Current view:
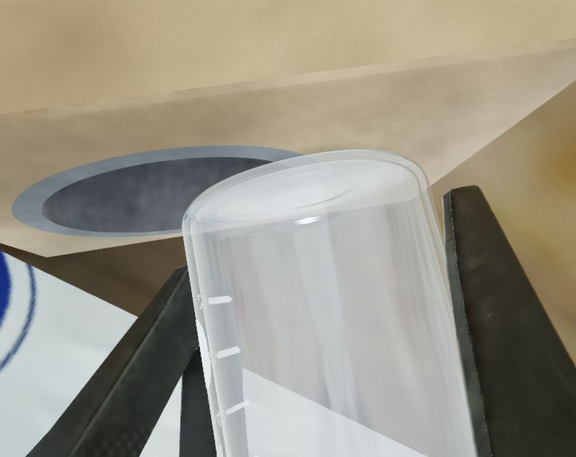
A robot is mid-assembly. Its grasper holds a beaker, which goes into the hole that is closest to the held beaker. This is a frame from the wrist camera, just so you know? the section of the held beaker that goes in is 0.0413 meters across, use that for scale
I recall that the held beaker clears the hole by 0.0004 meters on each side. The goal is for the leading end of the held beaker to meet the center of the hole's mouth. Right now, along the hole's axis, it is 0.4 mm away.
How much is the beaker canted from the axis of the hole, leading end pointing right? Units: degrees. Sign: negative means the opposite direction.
-1
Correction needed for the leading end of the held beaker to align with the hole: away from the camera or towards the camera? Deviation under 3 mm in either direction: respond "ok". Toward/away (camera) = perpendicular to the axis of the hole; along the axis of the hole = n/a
ok
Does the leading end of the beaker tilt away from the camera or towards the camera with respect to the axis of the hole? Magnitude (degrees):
0°
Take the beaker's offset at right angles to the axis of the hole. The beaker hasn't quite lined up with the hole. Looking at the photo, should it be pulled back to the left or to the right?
It should be pulled back to the left.
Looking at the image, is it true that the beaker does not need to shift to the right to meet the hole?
Yes
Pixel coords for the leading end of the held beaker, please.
(299, 186)
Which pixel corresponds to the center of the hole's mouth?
(179, 202)
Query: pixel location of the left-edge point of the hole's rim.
(53, 222)
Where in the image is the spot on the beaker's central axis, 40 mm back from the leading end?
(348, 429)
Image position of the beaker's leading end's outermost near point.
(311, 147)
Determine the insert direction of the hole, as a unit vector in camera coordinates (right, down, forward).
[-0.17, -0.97, 0.18]
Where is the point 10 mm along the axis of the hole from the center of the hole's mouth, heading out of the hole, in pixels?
(187, 261)
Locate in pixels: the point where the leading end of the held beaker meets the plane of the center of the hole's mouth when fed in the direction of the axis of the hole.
(298, 184)
